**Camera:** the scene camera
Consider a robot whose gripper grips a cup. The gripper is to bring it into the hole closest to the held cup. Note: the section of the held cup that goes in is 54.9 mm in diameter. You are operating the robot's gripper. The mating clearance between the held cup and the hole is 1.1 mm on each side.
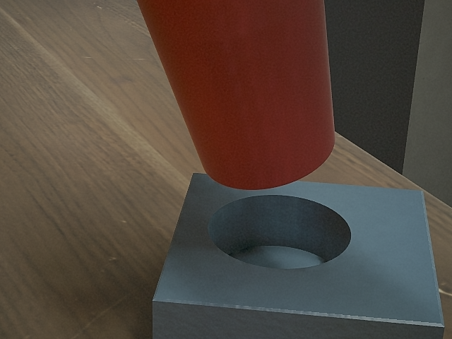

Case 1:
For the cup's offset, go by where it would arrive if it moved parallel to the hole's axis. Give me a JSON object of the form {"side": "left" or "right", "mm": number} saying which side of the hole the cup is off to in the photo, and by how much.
{"side": "left", "mm": 6.2}

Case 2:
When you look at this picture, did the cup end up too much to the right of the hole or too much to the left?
left

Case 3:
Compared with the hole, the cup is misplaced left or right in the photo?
Left

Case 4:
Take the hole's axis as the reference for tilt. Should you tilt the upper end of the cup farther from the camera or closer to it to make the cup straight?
farther

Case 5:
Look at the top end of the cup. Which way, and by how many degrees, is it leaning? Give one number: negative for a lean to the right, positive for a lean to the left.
+13°

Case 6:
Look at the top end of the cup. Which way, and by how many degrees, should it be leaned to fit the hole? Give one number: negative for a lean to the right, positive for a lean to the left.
-13°

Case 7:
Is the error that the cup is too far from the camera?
No
